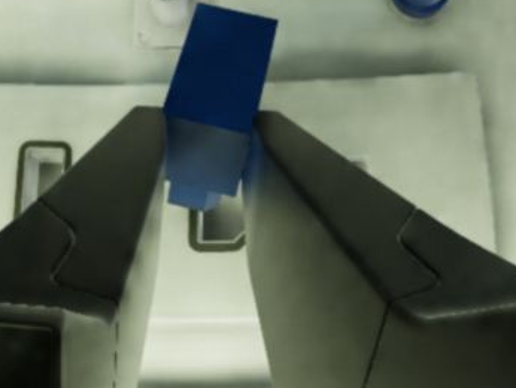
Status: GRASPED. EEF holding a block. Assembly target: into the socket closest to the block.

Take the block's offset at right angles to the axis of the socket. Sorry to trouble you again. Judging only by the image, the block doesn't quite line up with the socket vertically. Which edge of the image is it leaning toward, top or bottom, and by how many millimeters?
Bottom, 2 mm

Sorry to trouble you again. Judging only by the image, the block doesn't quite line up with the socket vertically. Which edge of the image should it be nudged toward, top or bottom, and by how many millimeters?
Top, 2 mm

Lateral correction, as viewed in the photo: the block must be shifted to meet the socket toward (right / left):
Right

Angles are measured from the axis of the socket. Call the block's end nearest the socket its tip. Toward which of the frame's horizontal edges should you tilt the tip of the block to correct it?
Toward the top edge

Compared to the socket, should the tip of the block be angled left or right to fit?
Right.
